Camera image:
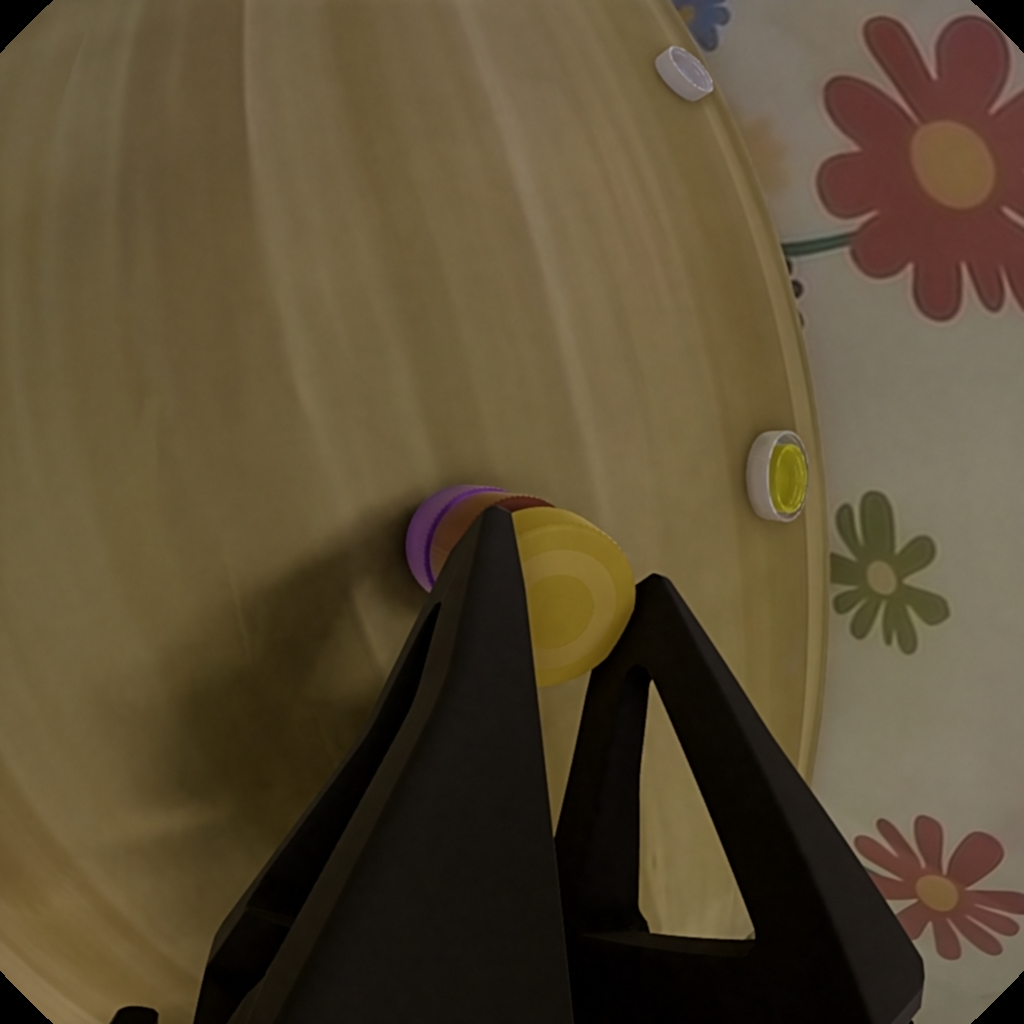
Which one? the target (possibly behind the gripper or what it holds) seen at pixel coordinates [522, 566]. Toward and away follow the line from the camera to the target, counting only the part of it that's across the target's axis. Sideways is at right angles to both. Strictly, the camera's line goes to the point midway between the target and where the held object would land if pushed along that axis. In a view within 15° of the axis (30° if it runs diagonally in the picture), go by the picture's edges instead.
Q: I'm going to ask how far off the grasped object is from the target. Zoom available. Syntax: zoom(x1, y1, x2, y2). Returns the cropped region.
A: zoom(320, 420, 660, 760)
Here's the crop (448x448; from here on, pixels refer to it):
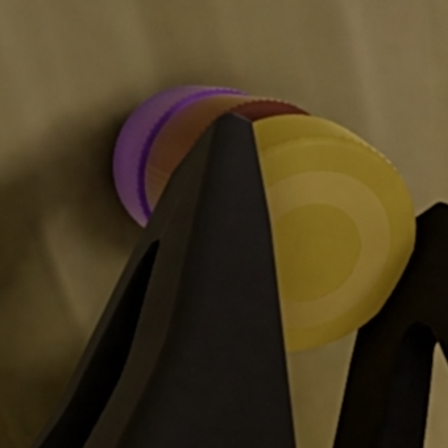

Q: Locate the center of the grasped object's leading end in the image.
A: (285, 221)

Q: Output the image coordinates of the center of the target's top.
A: (267, 192)

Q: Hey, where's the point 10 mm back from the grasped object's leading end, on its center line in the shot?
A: (309, 253)

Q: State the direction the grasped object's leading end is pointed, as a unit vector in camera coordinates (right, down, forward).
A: [-0.24, -0.24, 0.94]

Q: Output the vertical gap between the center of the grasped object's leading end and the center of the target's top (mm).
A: 14

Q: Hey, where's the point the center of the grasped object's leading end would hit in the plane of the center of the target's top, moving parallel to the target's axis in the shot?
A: (240, 201)

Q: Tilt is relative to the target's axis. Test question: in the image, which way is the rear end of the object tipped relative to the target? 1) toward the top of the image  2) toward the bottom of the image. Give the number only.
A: 2

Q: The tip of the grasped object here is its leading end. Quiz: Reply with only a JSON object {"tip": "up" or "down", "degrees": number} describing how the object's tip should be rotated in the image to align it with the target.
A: {"tip": "down", "degrees": 14}

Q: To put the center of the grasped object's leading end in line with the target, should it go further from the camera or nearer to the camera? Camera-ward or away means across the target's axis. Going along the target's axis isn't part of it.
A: Further

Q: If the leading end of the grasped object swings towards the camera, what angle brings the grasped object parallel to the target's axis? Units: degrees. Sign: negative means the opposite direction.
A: 8

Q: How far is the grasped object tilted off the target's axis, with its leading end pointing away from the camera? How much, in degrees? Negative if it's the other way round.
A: 8
